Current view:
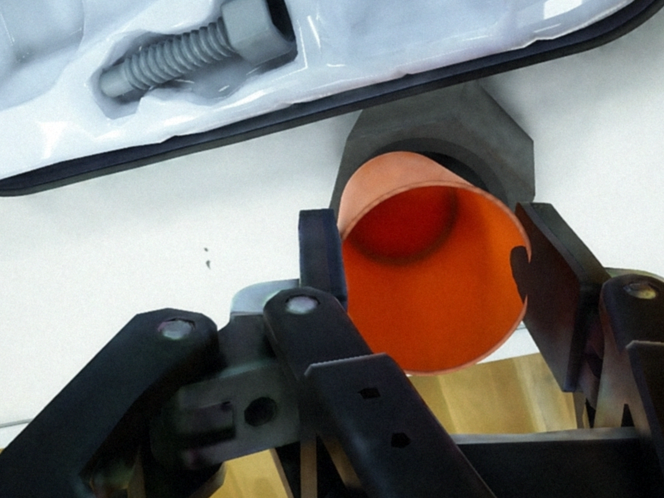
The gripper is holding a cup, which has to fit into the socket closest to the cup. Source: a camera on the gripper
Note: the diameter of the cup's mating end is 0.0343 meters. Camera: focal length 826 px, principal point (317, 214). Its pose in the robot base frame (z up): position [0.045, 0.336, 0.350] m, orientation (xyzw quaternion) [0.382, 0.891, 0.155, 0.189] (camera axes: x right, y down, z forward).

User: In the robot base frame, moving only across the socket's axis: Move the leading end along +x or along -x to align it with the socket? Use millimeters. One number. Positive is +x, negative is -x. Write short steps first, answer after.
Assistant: Move right ≈ 7.0 mm, along [-0.49, 0.87, 0.00]
Move farther from the camera ≈ 3.6 mm, along [0.87, 0.49, 0.00]
x: 7.0 × -0.49 + 3.6 × 0.87 = -0.3 mm
Answer: -0.3
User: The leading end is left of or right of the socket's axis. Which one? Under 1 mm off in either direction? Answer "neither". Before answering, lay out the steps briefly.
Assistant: Leading end at (398, 207), socket at (424, 216)
Gap along the axis ≈ 6.8 mm
Pushed straight in, it lands at (401, 197)
Its miss has a component of 26.8 px left
Scale that way ≈ 3.82 px/mm
Offset = 26.8 / 3.82 = 7.0 mm
Answer: Left
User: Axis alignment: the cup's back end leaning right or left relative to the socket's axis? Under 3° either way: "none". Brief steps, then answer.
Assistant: Leading end at (398, 207)
50 mm back along its center line: (432, 278)
If it were straight, that would be at (365, 310)
The difference has a component of 55.9 px right
At about 5.04 px/mm, that's 55.9 / 5.04 = 11.1 mm
Its back end leans asin(11.1 / 50) = 13° that way, so its leading end points left
Answer: Right
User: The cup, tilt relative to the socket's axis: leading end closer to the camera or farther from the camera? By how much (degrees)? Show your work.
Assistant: Leading end at (398, 207)
50 mm back along its center line: (432, 278)
If it were straight, that would be at (365, 310)
The difference has a component of 43.6 px closer to the camera
At about 4.27 px/mm, that's 43.6 / 4.27 = 10.2 mm
Its back end leans asin(10.2 / 50) = 12° that way, so its leading end points farther from the camera
Answer: 12° farther
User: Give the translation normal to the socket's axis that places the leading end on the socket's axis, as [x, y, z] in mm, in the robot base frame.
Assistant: [-0.3, 7.9, 0.0]
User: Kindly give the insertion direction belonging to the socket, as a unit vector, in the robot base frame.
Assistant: [0.00, 0.00, -1.00]
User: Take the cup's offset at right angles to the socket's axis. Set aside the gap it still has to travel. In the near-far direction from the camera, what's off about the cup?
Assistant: It's too near the camera.
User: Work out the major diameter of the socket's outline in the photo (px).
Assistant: 139
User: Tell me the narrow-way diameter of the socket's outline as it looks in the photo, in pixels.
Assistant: 124
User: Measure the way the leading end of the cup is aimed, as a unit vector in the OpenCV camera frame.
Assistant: [-0.04, -0.29, 0.96]
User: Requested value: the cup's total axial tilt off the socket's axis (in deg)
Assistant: 18
